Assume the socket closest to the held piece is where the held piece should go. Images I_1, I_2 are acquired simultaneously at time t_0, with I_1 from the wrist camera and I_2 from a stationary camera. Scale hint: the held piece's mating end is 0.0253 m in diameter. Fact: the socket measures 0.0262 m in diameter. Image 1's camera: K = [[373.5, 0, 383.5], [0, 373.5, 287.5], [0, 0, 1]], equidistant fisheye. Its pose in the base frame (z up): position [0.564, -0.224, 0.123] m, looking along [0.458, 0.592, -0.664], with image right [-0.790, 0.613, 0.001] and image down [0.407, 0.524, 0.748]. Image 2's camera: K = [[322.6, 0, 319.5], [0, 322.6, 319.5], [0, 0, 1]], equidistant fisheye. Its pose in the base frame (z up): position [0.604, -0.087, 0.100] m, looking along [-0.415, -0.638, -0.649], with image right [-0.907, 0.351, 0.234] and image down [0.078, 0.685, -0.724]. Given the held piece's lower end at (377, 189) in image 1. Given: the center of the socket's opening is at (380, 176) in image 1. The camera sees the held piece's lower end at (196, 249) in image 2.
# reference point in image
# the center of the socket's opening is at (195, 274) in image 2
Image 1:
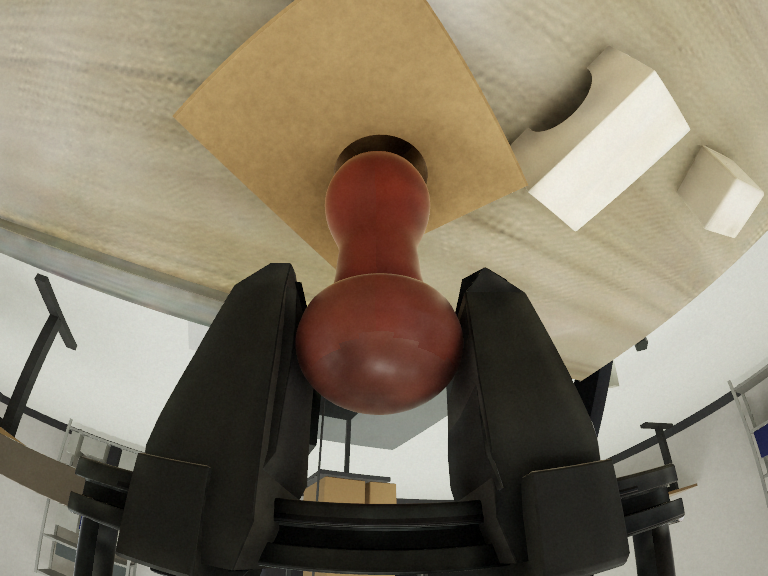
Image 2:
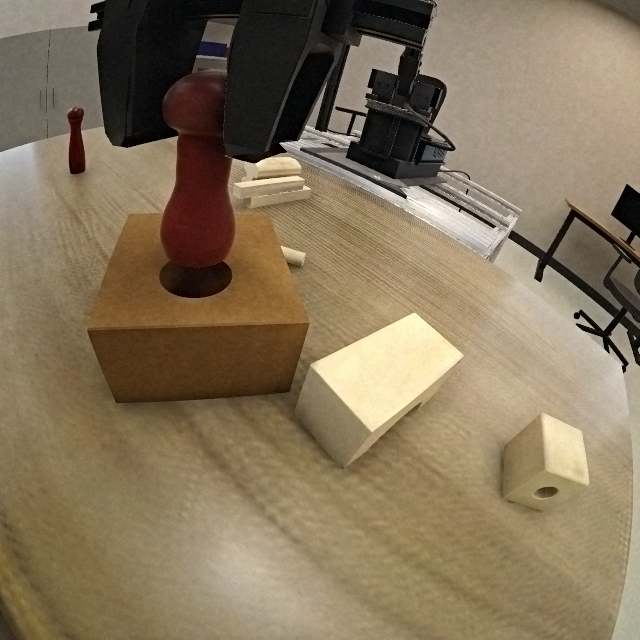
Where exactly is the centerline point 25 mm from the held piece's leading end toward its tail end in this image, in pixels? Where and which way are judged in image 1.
(378, 255)
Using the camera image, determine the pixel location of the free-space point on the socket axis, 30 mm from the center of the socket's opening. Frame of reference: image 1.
(379, 249)
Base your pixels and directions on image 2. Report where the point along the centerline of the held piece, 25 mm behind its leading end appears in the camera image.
(202, 179)
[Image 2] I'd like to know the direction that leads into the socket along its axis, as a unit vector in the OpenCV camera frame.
[-0.23, 0.72, 0.65]
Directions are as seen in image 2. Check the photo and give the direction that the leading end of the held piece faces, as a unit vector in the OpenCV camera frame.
[-0.26, 0.72, 0.64]
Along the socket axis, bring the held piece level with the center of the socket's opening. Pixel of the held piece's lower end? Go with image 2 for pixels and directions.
(196, 271)
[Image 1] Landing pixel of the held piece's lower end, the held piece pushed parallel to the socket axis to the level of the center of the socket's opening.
(377, 171)
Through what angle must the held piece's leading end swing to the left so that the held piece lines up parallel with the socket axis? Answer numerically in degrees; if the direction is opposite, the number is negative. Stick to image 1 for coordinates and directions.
-1
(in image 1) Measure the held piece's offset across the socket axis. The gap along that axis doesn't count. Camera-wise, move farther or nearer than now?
Farther
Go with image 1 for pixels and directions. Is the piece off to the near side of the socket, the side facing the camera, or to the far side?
near
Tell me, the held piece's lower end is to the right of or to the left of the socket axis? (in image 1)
Left
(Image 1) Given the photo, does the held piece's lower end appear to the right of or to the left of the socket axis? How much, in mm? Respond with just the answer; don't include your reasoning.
0.8 mm left
